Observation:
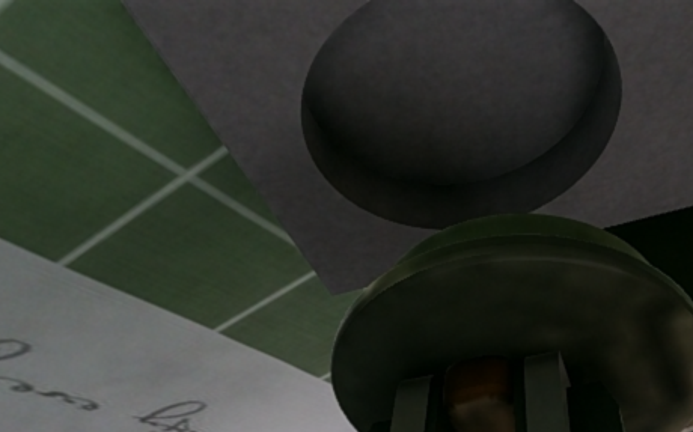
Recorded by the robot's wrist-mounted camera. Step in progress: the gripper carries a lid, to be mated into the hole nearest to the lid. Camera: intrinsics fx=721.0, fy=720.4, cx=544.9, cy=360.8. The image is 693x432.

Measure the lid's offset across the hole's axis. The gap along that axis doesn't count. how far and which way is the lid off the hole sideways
1 mm right

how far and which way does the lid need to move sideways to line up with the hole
1 mm left

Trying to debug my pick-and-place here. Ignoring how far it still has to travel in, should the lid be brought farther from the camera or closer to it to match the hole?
Closer

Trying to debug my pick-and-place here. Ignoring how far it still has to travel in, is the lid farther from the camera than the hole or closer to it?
Farther

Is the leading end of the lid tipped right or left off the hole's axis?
Right

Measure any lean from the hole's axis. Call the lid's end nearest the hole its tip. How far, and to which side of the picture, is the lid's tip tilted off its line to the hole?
9° to the right

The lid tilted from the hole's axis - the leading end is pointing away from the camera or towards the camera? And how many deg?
Away, 12°

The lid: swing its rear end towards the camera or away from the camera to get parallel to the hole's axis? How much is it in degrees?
Away, 12°
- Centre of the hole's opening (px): (467, 124)
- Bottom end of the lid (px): (522, 327)
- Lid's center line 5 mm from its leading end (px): (522, 350)
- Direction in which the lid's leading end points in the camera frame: [-0.04, -0.76, 0.65]
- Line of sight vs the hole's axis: 43°
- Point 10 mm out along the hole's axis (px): (476, 162)
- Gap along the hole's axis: 43 mm
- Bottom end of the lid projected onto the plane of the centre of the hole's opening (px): (480, 147)
